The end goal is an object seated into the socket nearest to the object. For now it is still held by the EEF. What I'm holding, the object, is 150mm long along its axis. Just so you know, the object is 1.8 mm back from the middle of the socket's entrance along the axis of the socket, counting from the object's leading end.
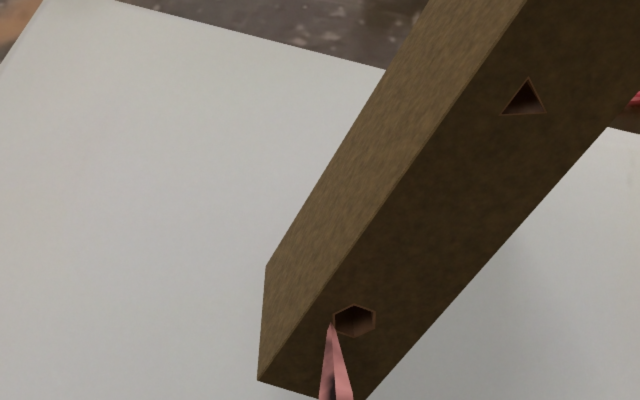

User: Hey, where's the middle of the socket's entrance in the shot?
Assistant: [354, 321]
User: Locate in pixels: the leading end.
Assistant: [330, 321]
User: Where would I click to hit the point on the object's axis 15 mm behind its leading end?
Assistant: [334, 379]
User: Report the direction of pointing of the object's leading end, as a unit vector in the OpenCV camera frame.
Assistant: [-0.04, -0.58, 0.82]
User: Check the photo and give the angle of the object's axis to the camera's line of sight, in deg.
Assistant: 46 degrees
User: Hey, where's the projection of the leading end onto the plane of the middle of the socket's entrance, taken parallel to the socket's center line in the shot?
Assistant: [330, 315]
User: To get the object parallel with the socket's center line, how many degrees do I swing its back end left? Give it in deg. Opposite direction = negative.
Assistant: 1
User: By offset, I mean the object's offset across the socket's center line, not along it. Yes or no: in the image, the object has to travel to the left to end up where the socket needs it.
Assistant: No
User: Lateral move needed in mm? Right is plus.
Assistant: 4.9 mm
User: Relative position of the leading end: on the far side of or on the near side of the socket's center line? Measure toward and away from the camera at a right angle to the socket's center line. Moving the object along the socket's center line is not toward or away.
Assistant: near side
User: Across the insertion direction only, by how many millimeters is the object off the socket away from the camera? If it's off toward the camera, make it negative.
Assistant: -2.3 mm
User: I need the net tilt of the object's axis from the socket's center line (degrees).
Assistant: 2 degrees
